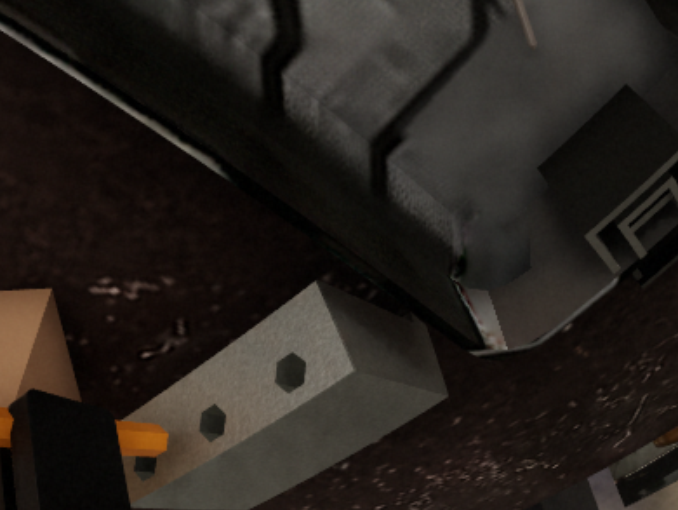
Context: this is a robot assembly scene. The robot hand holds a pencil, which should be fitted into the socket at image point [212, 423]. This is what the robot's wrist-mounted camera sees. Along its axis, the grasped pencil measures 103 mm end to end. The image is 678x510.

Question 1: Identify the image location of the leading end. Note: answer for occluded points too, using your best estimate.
x=156, y=440

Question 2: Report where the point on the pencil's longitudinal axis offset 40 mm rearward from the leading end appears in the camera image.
x=16, y=428

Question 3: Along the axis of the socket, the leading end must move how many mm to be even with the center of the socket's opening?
7 mm

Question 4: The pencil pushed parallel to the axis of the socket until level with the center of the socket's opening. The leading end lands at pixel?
x=178, y=443

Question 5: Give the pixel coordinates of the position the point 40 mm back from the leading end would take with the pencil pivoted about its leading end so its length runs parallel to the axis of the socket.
x=11, y=417

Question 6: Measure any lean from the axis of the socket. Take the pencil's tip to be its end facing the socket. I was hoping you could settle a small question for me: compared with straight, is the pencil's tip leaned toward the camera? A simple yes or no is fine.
No

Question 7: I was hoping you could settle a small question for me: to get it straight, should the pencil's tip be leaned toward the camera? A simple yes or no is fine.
Yes

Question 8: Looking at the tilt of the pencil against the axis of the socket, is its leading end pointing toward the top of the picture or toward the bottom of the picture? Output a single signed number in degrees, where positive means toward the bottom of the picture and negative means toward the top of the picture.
-3

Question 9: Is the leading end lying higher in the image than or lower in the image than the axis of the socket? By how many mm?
Lower, 6 mm

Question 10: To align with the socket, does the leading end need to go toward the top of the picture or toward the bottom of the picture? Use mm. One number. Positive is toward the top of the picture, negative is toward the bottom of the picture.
6

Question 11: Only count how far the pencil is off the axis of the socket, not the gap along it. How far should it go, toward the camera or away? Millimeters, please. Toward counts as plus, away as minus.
+10 mm

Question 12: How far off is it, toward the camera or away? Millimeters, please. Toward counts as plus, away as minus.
-10 mm
